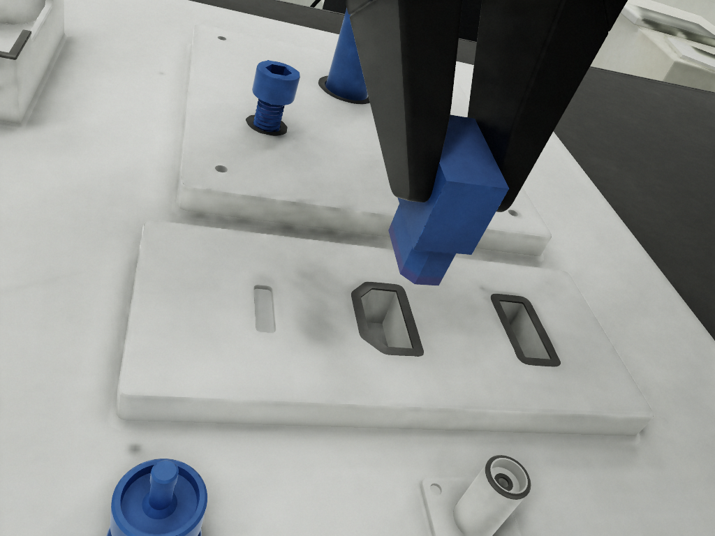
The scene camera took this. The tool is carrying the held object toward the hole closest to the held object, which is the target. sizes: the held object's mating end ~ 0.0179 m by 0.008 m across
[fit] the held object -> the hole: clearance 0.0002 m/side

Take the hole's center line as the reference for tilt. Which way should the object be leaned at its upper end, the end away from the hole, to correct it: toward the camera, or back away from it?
Back away from it
